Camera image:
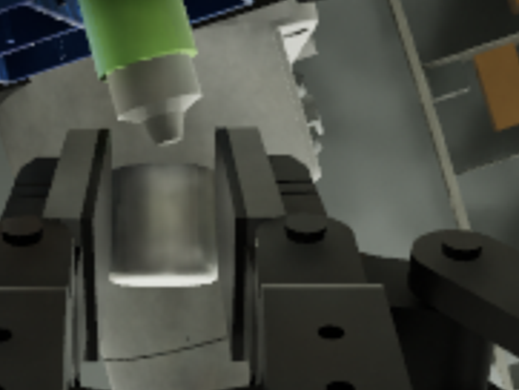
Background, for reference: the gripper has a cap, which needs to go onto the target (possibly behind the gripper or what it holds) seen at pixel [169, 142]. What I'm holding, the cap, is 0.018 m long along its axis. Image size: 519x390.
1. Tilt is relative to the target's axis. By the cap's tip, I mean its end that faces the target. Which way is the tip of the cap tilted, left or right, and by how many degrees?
Right, 15 degrees
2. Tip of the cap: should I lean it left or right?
Left.
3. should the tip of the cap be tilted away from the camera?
no
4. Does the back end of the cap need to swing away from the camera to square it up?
Yes
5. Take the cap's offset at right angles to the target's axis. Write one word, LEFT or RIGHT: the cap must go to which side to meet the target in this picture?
RIGHT
